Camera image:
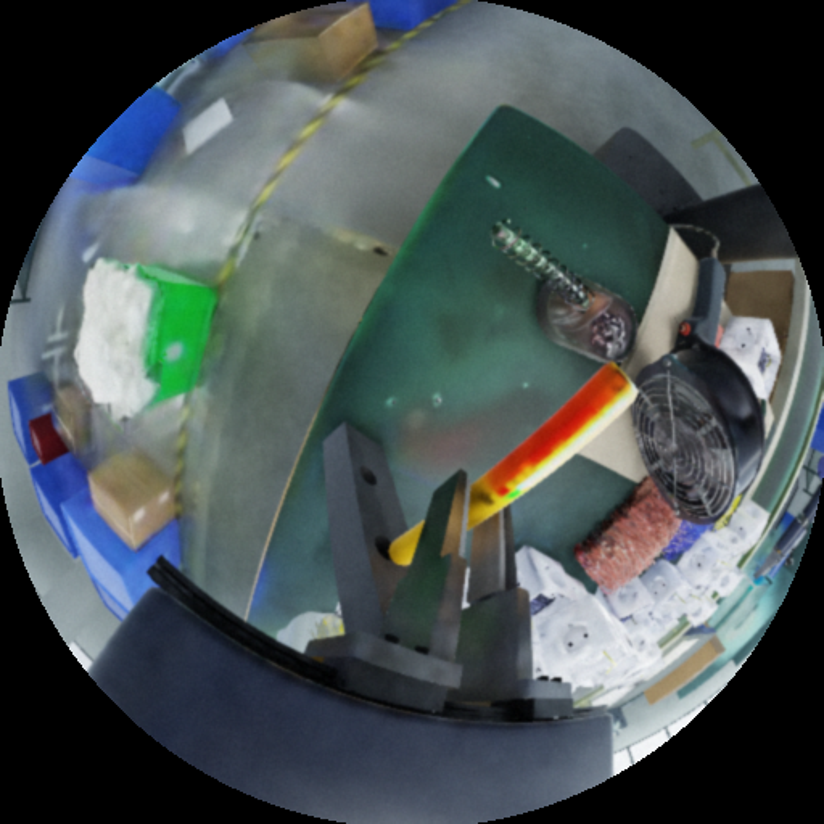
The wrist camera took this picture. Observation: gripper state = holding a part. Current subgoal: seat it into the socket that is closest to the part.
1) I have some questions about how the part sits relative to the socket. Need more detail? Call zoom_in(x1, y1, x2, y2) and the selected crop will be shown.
zoom_in(300, 480, 470, 650)
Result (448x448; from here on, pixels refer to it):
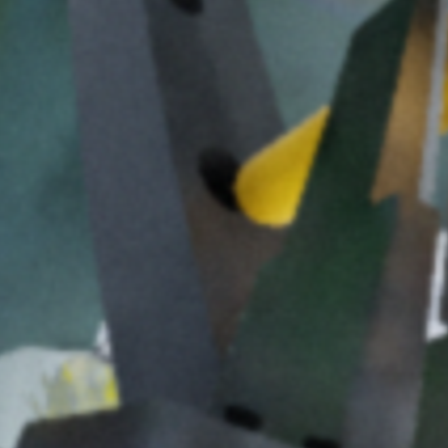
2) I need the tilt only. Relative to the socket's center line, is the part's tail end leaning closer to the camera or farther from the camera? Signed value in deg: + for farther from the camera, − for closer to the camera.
-20
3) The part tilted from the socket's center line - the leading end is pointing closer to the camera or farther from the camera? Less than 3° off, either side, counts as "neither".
Farther
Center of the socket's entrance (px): [225, 178]
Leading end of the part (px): [263, 194]
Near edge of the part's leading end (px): [240, 209]
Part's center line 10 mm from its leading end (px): [287, 179]
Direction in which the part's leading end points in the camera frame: [-0.56, 0.65, 0.51]
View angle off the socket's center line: 58°
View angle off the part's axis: 39°
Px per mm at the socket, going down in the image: 4.2
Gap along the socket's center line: 6.2 mm
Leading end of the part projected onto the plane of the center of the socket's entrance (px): [244, 205]
